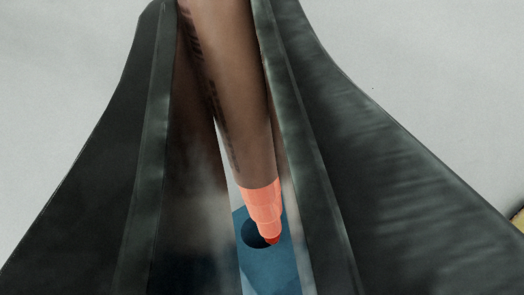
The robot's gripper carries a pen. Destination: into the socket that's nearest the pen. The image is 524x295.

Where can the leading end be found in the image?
[274, 242]
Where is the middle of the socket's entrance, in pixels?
[260, 230]
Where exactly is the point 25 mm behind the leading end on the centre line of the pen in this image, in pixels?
[258, 176]
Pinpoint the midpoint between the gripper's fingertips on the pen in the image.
[231, 58]
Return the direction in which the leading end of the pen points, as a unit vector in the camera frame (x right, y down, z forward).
[0.16, 0.75, 0.64]
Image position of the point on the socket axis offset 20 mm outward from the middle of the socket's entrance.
[248, 186]
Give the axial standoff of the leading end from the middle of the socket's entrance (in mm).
3
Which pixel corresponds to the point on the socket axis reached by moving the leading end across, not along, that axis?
[259, 224]
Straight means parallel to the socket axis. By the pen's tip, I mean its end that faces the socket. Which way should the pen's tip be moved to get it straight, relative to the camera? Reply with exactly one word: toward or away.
away
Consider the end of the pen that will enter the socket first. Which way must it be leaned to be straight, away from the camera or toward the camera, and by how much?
Away from the camera, 4.8°
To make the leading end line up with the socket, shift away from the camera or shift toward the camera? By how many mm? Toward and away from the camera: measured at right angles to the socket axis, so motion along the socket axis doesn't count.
7 mm away
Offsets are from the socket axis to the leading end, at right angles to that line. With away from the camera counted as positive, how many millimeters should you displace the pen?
7 mm
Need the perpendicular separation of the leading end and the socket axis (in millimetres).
7
